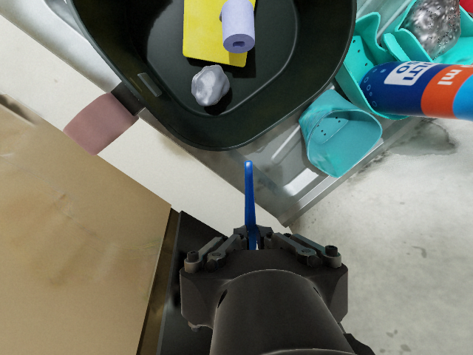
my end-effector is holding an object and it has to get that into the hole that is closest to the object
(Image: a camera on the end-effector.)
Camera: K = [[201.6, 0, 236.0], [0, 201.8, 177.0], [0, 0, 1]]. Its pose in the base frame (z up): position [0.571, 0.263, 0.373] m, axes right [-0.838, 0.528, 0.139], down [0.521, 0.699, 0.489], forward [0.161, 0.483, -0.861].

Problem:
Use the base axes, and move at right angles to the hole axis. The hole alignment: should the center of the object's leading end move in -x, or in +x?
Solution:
+x

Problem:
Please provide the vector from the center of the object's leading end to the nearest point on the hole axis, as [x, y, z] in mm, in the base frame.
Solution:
[4.1, -0.3, -3.9]
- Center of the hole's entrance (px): x=238, y=44

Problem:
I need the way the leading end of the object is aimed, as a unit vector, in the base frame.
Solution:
[-0.50, -0.78, -0.39]
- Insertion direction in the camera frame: [-0.05, -1.00, -0.03]
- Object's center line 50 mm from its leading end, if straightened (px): x=250, y=207

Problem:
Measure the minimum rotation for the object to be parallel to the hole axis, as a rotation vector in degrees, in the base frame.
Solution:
[4, -2, -1]
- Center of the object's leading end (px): x=248, y=160
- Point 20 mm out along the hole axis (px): x=239, y=63

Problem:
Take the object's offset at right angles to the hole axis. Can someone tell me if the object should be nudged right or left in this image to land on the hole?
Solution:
It should be nudged left.

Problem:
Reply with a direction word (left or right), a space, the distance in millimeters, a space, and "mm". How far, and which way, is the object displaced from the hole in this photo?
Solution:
right 4 mm

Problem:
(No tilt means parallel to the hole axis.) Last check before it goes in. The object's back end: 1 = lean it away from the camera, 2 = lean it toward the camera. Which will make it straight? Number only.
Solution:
2

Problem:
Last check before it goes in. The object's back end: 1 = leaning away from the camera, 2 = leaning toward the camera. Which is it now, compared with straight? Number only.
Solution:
1
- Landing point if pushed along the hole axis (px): x=242, y=41

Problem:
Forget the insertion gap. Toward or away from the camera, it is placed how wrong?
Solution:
Too much toward the camera

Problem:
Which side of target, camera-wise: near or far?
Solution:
Near.
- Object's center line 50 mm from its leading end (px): x=250, y=206
